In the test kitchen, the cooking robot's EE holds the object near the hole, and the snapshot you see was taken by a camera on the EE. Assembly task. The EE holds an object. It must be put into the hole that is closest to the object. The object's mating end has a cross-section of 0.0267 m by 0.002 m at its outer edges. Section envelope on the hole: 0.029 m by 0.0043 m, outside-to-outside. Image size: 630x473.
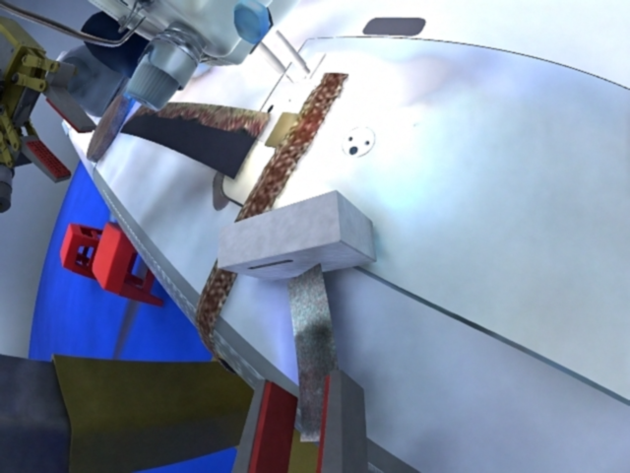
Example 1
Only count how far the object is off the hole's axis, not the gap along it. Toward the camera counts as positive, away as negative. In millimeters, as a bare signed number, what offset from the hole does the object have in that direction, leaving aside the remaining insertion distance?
-3.4
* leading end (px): x=302, y=273
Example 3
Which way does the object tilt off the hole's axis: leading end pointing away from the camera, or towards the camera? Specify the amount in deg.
13.7° away
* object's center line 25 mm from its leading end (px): x=307, y=318
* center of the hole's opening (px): x=269, y=264
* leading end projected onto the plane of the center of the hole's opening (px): x=302, y=265
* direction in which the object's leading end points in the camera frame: [-0.11, -0.83, 0.54]
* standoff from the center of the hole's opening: 4.0 mm
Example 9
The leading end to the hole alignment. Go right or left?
left
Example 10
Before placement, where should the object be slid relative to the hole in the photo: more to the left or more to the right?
It should be slid more to the left.
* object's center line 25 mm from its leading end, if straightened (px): x=304, y=320
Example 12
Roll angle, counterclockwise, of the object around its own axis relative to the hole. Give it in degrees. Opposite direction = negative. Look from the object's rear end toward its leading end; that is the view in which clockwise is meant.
+14.5
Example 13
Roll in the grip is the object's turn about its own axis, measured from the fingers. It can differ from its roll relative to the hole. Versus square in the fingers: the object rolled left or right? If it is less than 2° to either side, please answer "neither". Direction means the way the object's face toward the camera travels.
left
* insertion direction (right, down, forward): [-0.05, -0.94, 0.34]
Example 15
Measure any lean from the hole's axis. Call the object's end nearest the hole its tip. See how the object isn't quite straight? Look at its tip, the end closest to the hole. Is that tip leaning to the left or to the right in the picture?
Left
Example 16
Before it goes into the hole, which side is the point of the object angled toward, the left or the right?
It's angled toward the left.
